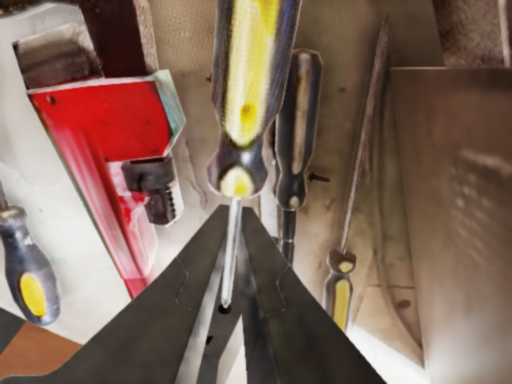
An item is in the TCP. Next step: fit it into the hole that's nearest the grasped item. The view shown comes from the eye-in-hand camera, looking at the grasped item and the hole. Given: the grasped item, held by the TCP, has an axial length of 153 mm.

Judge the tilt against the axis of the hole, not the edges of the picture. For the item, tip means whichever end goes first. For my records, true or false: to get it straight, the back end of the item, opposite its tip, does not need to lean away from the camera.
False

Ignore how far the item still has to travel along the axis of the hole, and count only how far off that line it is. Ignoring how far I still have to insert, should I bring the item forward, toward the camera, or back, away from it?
I should bring it back.
